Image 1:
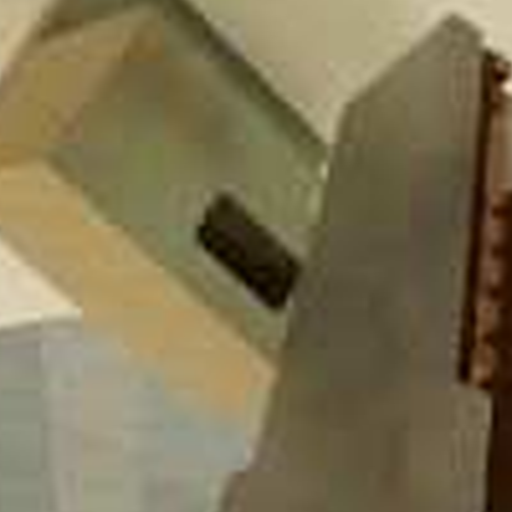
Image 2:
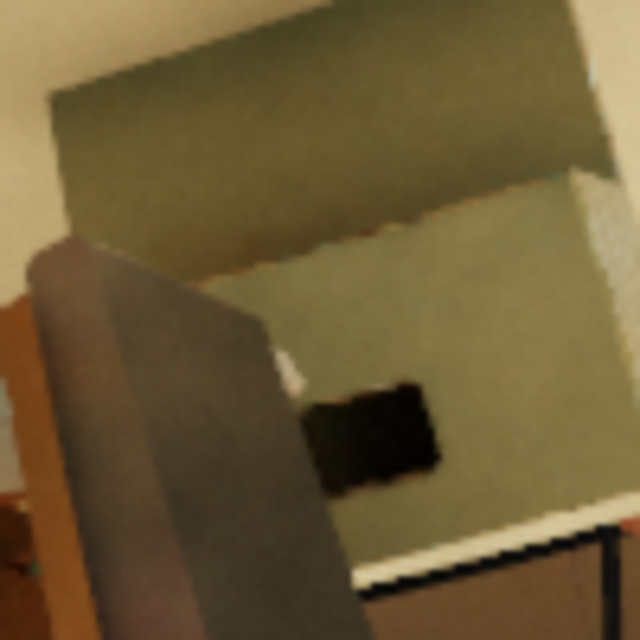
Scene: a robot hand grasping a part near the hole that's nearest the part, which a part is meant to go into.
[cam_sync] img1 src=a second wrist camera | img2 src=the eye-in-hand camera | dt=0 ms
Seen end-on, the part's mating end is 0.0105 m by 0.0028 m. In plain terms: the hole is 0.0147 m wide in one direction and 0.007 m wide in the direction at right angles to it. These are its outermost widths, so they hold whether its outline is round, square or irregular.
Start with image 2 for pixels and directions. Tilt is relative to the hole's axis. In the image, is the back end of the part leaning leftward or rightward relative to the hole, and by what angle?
Leftward, 11°

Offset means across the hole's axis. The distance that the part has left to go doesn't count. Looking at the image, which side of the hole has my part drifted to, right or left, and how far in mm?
Left, 1.1 mm

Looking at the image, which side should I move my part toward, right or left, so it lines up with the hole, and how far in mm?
Right, 1.1 mm

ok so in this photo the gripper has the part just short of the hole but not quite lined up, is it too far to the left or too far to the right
too far to the left

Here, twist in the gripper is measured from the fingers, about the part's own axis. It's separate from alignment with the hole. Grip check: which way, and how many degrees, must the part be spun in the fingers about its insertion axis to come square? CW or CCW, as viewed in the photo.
CW 8°

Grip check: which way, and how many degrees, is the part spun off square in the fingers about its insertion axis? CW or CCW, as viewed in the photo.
CCW 8°

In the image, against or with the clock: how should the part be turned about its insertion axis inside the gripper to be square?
with the clock

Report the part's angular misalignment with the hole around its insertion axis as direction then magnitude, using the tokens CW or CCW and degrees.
CCW 18

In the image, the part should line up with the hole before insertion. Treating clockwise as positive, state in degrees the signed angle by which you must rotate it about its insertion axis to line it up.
+18°

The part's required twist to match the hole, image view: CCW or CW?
CW

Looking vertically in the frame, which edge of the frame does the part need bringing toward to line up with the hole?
The bottom edge

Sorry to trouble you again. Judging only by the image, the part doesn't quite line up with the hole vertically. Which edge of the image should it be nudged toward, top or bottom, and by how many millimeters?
Bottom, 5.1 mm

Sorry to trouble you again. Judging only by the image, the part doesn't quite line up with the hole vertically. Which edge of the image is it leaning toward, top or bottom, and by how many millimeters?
Top, 5.1 mm
